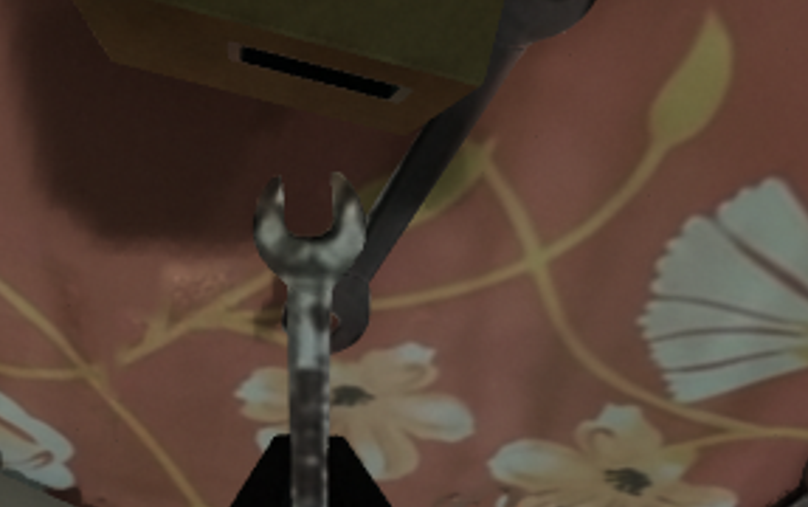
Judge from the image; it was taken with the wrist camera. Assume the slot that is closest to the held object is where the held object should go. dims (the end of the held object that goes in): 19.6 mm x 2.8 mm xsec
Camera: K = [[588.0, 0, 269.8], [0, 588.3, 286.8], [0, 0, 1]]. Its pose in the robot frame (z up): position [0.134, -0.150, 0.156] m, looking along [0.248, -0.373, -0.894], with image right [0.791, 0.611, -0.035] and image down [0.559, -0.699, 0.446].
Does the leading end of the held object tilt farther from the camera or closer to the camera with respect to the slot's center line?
closer

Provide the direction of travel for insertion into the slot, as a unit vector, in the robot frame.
[-0.37, 0.84, -0.40]

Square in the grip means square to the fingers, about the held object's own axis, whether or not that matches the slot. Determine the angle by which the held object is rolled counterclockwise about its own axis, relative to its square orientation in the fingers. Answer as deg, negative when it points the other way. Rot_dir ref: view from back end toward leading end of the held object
+1

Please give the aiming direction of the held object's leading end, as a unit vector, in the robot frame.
[-0.61, 0.76, -0.22]

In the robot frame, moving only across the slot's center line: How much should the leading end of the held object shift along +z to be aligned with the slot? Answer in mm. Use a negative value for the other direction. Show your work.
Move right ≈ -2.1 mm, along [0.90, 0.44, 0.08]
Move farther from the camera ≈ -10.6 mm, along [0.24, -0.33, -0.91]
z: -2.1 × 0.08 + -10.6 × -0.91 = 9.5 mm
So: +9.5

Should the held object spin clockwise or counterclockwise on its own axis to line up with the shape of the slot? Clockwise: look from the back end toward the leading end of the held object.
clockwise

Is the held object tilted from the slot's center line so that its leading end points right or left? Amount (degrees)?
13 degrees left

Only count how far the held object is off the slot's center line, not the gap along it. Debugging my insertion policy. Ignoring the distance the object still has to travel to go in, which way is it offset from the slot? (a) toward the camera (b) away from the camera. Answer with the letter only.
b

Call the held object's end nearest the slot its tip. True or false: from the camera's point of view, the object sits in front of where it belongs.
False
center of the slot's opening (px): (318, 73)
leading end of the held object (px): (308, 172)
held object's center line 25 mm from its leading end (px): (307, 313)
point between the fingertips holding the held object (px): (309, 459)

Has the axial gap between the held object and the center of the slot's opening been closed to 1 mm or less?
no
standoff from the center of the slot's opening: 13.0 mm
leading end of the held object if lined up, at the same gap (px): (298, 158)
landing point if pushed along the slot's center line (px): (326, 96)
